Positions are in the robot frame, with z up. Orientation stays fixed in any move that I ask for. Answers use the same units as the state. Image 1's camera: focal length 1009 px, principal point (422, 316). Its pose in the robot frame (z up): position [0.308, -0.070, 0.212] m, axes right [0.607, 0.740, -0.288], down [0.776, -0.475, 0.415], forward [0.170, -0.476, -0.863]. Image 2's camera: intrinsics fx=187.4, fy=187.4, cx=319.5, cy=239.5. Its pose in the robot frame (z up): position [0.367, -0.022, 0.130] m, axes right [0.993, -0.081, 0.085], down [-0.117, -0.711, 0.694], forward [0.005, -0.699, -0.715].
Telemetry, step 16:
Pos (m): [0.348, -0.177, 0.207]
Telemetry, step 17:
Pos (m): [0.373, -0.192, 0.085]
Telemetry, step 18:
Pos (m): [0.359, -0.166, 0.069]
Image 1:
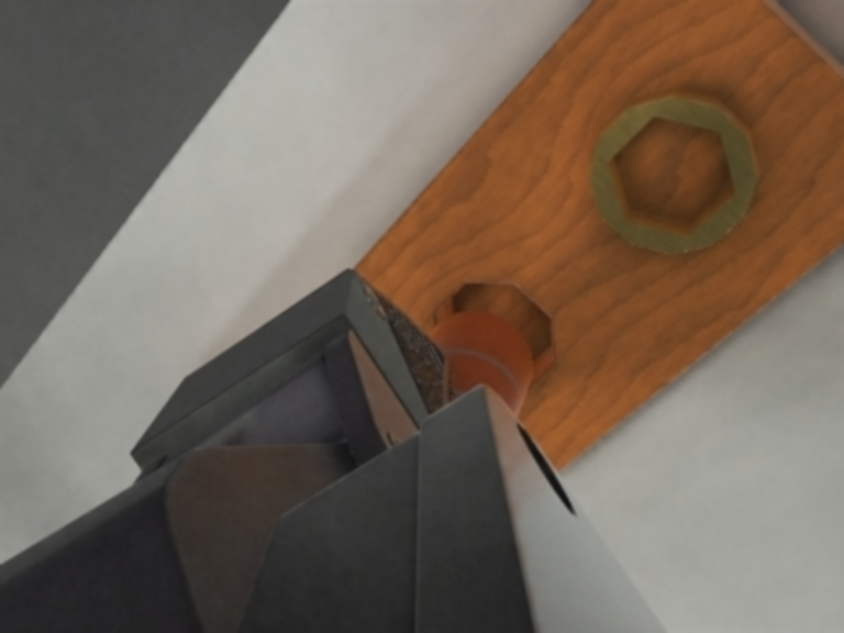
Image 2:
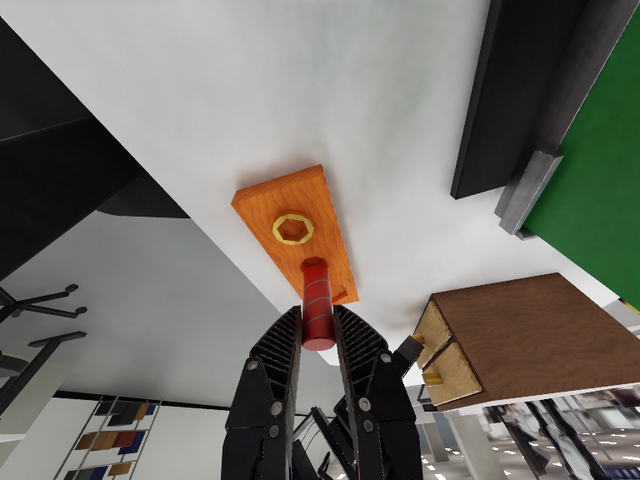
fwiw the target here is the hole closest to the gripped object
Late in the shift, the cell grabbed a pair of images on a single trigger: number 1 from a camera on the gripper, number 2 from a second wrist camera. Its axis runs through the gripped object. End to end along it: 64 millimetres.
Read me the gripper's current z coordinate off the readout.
0.069
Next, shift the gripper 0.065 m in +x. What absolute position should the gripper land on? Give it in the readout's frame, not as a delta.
[0.424, -0.166, 0.069]
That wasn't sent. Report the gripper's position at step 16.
[0.348, -0.177, 0.207]
